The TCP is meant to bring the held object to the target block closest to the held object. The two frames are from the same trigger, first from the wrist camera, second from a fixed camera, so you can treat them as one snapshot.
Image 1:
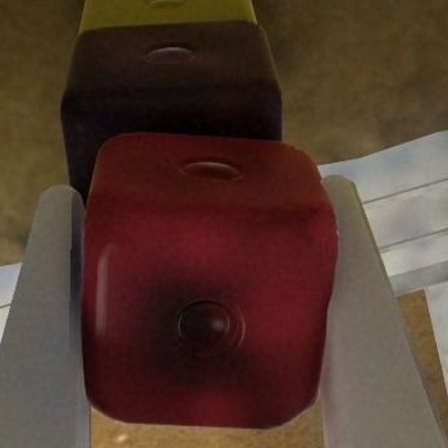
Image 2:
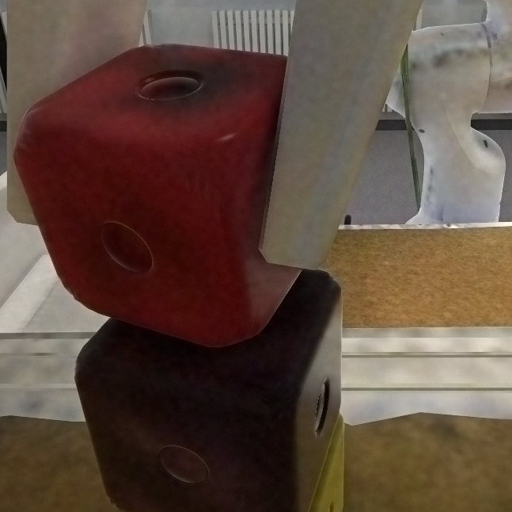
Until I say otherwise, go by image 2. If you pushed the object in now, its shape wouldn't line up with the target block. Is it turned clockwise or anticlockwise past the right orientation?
It's turned clockwise past it.
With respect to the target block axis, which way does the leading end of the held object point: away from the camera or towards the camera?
away
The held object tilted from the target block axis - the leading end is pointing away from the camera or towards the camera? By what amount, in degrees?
6° away
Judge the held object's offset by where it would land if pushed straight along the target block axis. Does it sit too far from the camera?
Yes.
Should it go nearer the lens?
Yes
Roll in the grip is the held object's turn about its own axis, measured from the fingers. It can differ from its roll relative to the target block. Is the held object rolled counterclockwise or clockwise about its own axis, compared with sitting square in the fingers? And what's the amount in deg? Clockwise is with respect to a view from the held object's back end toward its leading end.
6° clockwise
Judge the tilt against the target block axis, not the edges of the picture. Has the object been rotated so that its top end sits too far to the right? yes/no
no
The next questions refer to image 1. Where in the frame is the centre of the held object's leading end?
(199, 228)
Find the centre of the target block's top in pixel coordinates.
(176, 195)
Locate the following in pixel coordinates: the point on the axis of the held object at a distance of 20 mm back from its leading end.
(203, 284)
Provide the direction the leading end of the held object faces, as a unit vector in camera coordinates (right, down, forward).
[-0.04, -0.39, 0.92]
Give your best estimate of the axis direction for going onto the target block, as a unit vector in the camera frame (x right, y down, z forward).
[-0.04, -0.51, 0.86]
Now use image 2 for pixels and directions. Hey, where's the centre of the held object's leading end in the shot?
(206, 269)
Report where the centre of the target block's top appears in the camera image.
(218, 307)
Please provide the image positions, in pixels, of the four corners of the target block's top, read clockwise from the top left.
(172, 242), (340, 267), (284, 400), (69, 355)
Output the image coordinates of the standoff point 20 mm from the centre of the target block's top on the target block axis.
(208, 198)
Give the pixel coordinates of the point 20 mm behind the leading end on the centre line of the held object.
(185, 166)
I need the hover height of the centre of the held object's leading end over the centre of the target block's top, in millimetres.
4.3
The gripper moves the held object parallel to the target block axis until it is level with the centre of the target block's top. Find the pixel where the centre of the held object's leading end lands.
(208, 290)
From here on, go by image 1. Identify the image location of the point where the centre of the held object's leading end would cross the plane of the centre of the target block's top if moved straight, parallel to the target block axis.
(199, 214)
